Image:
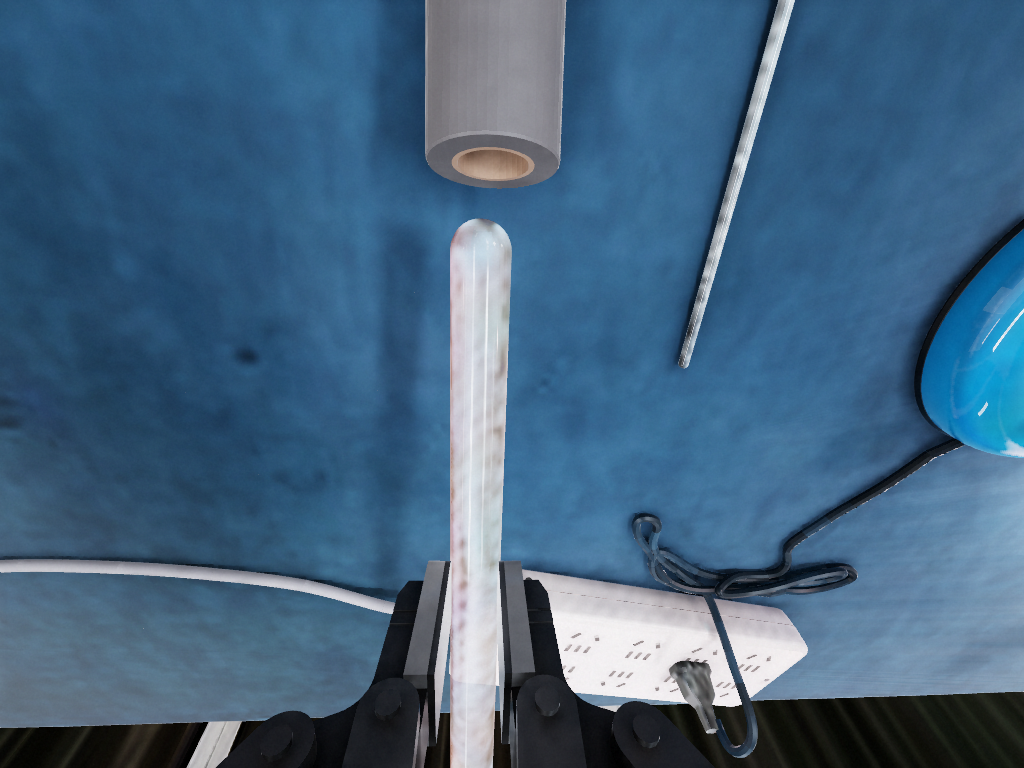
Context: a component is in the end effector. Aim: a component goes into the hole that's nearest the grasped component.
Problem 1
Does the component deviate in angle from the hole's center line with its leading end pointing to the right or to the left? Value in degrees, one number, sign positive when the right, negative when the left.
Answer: 0

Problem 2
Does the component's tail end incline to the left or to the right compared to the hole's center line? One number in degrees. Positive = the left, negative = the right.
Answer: 0

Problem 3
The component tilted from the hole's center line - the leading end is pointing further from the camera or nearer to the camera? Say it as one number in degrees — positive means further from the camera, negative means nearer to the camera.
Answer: -9

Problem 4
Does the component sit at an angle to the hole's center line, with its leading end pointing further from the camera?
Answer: no

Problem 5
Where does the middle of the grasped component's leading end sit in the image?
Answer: x=481, y=218

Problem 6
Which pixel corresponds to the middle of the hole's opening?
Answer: x=493, y=165

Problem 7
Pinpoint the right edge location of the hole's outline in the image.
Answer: x=529, y=167

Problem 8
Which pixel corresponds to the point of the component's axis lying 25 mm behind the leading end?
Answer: x=479, y=321

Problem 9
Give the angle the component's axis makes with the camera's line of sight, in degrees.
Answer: 84

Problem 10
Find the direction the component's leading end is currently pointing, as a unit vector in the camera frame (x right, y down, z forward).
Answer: [0.04, -0.96, -0.26]

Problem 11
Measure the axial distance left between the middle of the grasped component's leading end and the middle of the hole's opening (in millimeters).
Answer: 12

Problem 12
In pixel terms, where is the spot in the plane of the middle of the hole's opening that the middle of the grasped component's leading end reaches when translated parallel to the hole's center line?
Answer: x=482, y=165
